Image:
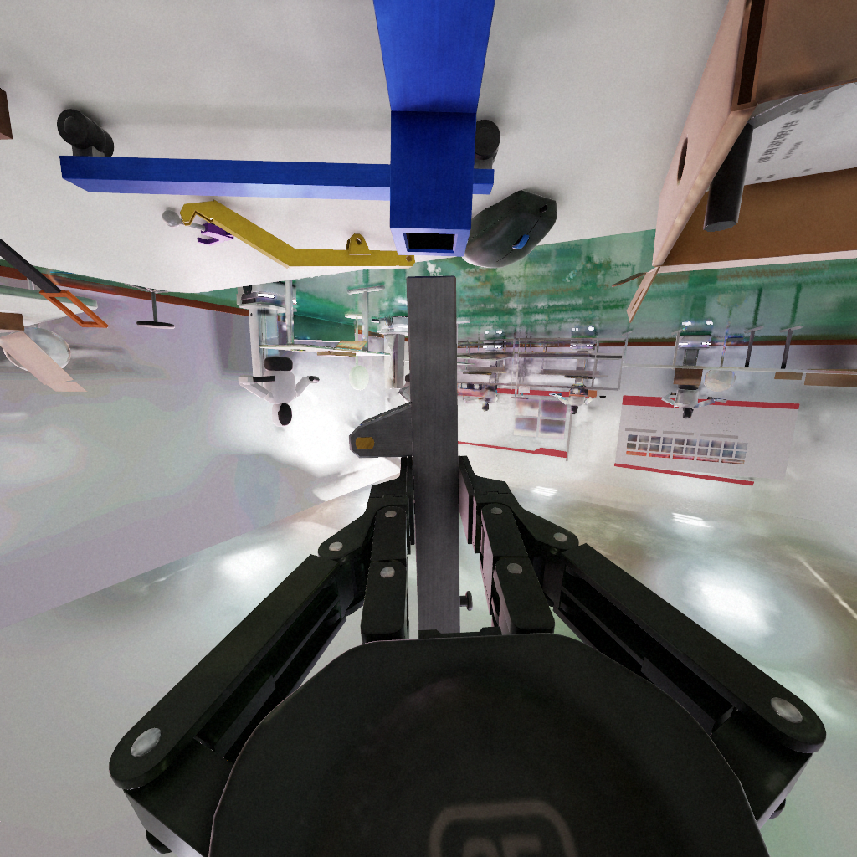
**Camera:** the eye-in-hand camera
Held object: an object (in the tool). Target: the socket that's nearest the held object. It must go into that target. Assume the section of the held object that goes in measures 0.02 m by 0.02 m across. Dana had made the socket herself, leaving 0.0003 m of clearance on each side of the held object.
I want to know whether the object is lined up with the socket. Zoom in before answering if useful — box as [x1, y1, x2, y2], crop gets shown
[320, 160, 600, 440]
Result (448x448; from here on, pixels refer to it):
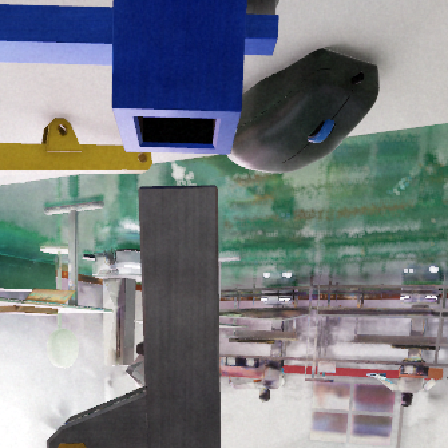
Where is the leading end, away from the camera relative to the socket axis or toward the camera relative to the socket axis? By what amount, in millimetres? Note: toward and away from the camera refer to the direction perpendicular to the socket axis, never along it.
Toward, 6.9 mm
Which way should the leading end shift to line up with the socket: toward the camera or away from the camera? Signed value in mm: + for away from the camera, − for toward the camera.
+6.9
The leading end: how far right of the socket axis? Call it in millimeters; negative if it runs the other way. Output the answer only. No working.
+0.4
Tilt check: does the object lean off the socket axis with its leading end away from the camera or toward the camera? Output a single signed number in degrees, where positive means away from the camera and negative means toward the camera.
-0.5
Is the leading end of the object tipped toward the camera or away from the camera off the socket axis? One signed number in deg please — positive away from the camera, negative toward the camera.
-0.5
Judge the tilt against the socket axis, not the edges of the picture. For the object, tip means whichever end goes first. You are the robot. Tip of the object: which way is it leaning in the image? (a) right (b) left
b
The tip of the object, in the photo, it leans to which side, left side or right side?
left
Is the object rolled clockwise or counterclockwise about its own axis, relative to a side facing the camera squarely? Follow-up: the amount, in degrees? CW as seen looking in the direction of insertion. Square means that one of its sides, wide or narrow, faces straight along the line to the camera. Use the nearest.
Clockwise, 2.7 degrees
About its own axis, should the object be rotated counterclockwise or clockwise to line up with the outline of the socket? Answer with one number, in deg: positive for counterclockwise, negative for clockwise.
+2.9
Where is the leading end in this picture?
(176, 194)
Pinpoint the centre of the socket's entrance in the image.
(177, 133)
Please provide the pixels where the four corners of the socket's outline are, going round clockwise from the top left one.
(135, 116), (218, 119), (213, 148), (141, 146)
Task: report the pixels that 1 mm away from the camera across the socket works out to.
1.4
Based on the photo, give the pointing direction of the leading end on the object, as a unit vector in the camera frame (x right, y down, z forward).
[-0.03, -0.98, -0.17]
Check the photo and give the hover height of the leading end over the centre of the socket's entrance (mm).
17.6 mm
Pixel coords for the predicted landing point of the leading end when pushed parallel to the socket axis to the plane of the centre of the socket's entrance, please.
(178, 124)
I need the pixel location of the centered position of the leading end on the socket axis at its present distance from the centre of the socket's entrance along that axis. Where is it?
(175, 201)
